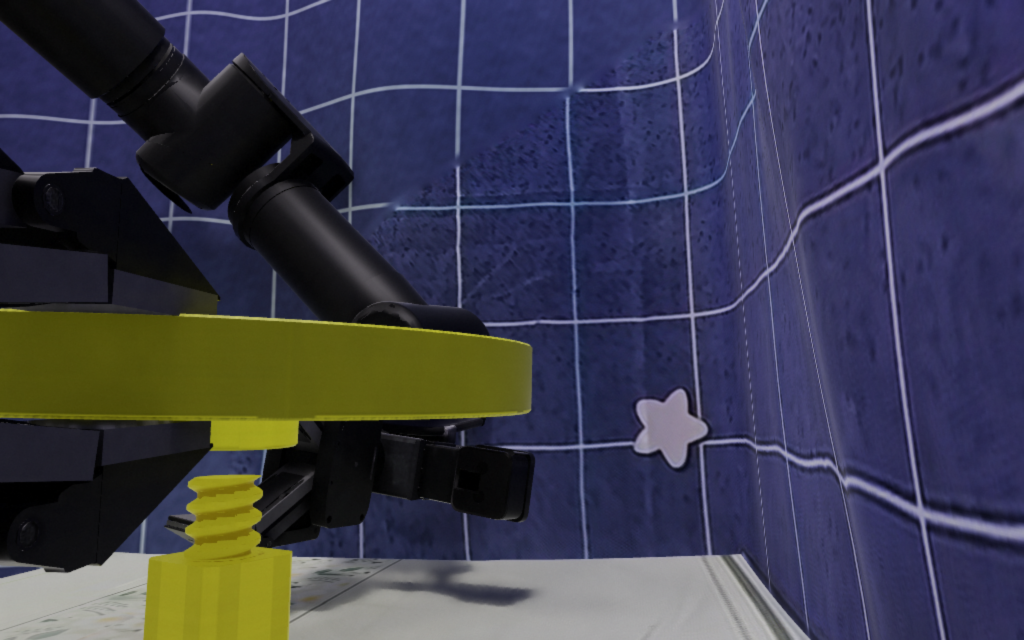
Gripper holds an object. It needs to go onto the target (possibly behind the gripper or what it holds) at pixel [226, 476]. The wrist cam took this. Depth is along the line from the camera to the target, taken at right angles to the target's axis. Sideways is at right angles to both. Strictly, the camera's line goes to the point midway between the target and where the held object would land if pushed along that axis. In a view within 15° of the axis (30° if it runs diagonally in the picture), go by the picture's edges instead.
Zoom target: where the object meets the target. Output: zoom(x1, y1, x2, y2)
zoom(100, 300, 320, 520)
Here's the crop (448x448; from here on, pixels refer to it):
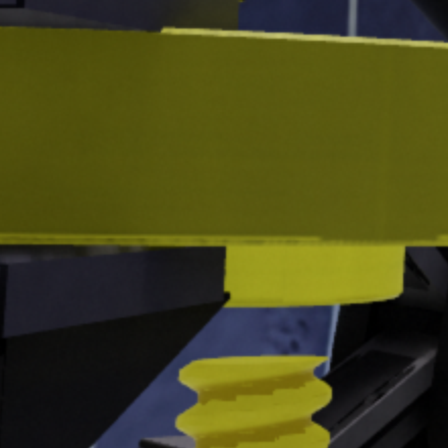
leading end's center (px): (267, 295)
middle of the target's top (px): (257, 359)
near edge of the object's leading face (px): (266, 307)
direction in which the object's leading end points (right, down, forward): [-0.02, 1.00, -0.09]
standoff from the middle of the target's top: 10 mm
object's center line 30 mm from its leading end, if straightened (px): (276, 107)
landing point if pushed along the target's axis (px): (263, 356)

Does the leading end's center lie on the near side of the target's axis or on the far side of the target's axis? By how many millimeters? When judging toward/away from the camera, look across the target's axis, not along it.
Unclear from this view: somewhere between 4 mm to the near side and 18 mm to the far side. I'd look again from closer, or from another side.

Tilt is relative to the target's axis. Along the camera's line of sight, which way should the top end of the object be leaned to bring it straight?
Away from the camera

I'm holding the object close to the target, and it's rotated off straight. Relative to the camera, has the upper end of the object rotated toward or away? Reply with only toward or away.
toward
